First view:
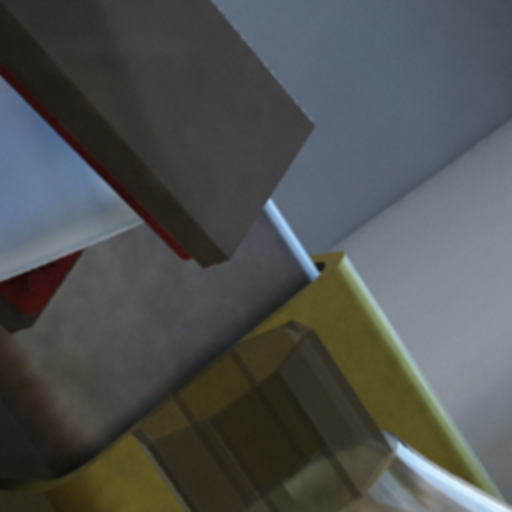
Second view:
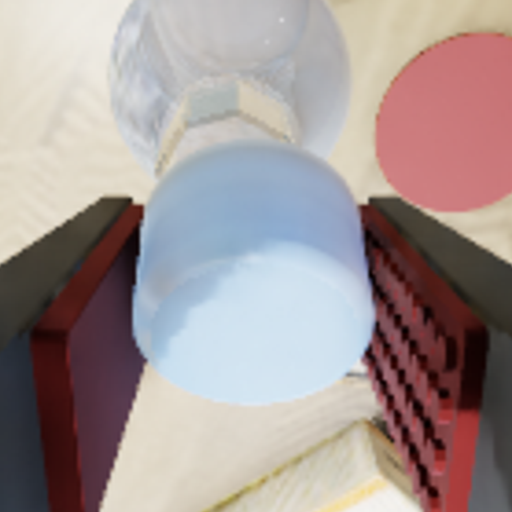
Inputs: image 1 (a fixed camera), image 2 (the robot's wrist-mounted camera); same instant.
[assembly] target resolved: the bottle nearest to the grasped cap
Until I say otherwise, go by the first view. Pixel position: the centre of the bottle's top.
[221, 381]
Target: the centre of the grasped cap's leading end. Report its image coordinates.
[89, 242]
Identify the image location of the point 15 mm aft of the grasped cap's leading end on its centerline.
[40, 127]
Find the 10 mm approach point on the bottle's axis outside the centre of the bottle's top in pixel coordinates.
[176, 315]
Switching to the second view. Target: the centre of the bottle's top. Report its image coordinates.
[229, 181]
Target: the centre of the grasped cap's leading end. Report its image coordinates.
[251, 227]
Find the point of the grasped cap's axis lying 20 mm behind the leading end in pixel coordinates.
[253, 325]
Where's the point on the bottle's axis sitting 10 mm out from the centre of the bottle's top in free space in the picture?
[228, 204]
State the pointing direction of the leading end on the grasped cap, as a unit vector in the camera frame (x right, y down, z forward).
[-0.02, -0.73, 0.68]
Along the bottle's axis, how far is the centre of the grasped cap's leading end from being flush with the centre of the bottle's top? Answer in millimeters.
23.1 mm
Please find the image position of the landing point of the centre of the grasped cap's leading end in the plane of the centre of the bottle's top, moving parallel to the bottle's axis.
[249, 170]
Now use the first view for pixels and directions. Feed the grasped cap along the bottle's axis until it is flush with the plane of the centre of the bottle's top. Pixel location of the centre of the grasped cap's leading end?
[193, 396]
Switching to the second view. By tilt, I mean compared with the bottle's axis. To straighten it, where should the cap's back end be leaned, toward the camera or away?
It should be leaned toward the camera.
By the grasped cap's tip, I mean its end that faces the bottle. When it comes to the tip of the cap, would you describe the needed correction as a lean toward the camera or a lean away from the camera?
Away
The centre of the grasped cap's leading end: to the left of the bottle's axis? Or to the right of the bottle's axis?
right
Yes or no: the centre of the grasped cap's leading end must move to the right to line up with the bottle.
no
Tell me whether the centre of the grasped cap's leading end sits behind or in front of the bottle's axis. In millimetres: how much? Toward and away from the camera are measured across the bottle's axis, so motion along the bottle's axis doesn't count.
in front, 2.2 mm
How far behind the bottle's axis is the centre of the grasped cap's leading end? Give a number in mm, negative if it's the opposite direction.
-2.2
